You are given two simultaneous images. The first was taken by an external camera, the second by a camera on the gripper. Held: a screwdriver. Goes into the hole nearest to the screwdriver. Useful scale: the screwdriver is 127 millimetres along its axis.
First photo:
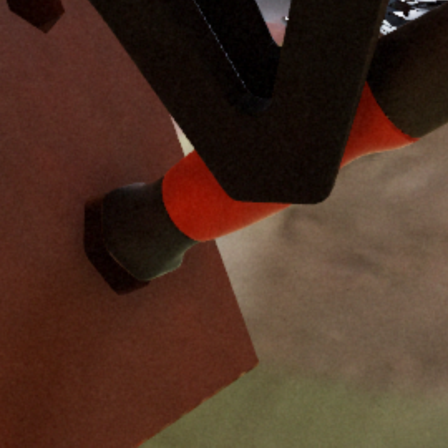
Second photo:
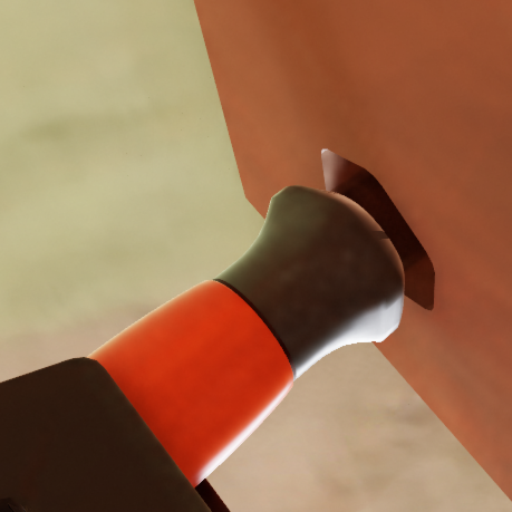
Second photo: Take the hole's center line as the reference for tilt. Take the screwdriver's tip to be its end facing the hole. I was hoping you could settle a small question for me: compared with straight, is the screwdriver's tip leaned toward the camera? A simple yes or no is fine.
No

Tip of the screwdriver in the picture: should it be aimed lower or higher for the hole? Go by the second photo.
lower
